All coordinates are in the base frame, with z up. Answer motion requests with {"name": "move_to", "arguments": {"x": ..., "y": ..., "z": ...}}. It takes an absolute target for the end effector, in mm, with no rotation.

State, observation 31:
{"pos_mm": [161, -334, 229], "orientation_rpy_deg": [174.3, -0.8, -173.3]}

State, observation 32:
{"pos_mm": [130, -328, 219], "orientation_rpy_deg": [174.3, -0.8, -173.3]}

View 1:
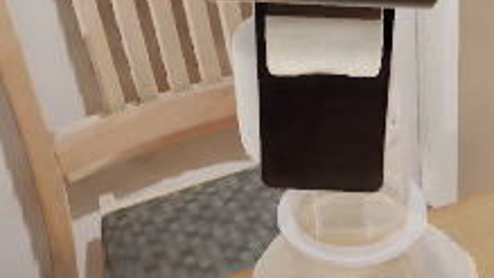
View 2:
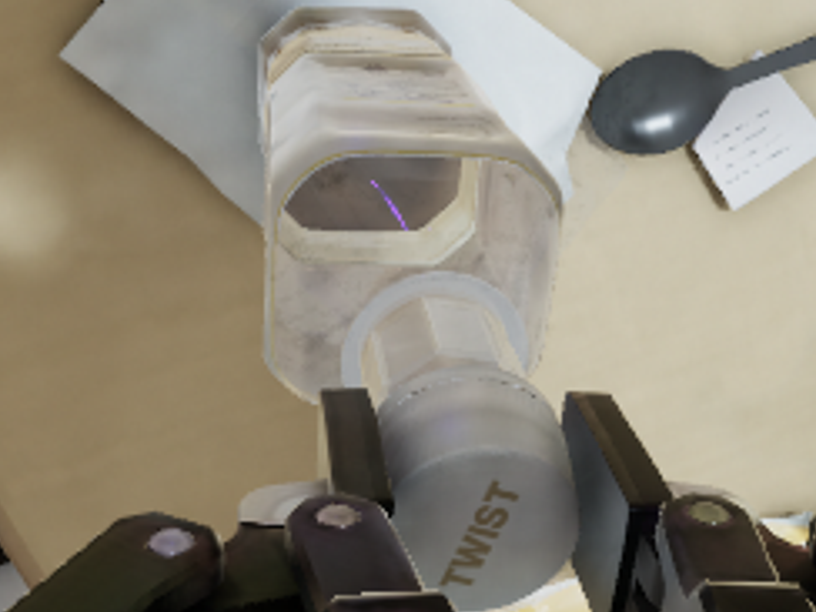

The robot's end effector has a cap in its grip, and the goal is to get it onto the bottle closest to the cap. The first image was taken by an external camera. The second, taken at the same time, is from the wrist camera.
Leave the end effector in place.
{"name": "move_to", "arguments": {"x": 130, "y": -328, "z": 219}}
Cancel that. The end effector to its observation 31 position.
{"name": "move_to", "arguments": {"x": 161, "y": -334, "z": 229}}
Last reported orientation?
[174.3, -0.8, -173.3]
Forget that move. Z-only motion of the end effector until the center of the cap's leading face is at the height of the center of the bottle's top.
{"name": "move_to", "arguments": {"x": 130, "y": -328, "z": 217}}
